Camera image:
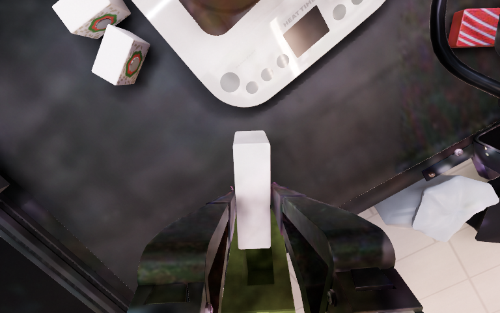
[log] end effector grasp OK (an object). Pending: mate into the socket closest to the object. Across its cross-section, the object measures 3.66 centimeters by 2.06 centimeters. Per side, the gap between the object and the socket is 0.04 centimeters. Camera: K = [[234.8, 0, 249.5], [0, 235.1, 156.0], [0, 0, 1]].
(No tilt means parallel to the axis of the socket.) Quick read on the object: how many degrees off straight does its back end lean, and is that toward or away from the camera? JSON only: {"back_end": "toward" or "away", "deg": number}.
{"back_end": "away", "deg": 2}

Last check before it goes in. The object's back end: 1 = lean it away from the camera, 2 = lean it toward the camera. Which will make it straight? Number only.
2

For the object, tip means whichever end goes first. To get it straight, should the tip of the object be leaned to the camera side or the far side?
Lean it 2° to the far side.

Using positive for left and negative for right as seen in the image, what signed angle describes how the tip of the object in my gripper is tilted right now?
5°

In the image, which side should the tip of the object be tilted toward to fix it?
Right

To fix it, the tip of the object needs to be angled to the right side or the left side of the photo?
It needs to be angled to the right side.

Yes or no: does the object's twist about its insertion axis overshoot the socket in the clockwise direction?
No

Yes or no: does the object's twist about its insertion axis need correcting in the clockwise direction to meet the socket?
Yes

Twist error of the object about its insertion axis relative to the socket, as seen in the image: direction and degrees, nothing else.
counterclockwise 4°

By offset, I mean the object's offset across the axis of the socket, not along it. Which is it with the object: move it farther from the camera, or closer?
Move it closer to the camera, 5.5 mm.

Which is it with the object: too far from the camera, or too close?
Too far from the camera, 5.5 mm.

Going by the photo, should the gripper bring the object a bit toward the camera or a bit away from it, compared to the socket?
A bit toward the camera, 5.5 mm.
